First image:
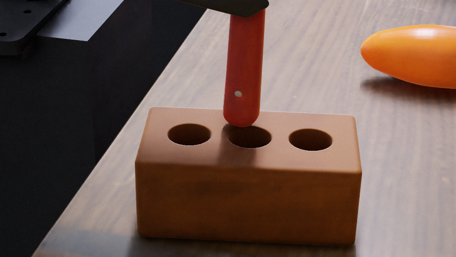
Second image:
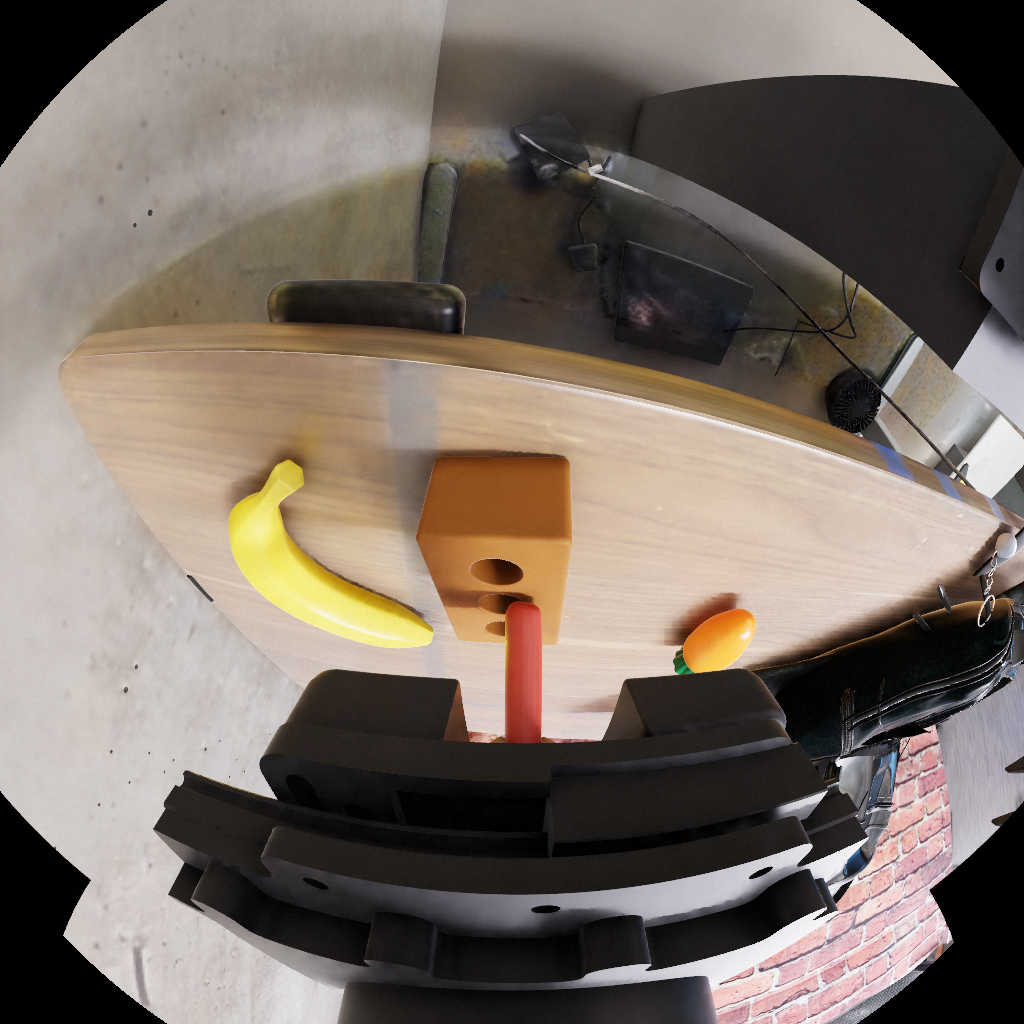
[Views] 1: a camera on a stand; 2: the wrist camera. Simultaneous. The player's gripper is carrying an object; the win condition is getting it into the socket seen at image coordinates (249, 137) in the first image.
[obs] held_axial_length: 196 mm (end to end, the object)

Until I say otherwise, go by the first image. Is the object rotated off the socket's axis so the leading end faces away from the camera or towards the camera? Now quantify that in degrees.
away, 1°

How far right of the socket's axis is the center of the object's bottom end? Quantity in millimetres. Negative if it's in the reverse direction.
-5

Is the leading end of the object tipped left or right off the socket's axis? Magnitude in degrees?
left, 1°

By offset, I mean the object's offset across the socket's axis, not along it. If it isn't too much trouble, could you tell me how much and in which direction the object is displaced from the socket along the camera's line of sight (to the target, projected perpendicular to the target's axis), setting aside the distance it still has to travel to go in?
10 mm away from the camera

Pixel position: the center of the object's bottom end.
(240, 123)

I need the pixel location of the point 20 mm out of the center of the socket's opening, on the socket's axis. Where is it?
(250, 98)

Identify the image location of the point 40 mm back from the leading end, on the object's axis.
(243, 45)

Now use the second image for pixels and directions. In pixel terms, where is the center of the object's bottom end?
(523, 604)

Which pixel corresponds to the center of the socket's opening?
(501, 604)

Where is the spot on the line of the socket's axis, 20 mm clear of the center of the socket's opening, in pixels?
(497, 648)

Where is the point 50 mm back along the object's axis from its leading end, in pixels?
(512, 723)

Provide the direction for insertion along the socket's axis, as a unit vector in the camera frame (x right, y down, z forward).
[0.07, -0.78, 0.62]

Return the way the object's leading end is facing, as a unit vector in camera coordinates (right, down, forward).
[0.09, -0.79, 0.60]

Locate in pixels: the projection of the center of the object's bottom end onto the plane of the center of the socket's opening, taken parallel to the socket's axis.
(523, 600)

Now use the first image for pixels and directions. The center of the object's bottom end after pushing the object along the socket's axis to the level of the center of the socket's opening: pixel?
(240, 126)

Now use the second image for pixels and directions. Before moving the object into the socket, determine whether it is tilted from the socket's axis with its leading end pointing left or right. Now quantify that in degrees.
right, 1°

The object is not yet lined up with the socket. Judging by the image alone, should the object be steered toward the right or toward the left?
Toward the left

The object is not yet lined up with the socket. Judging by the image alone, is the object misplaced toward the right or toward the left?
Toward the right
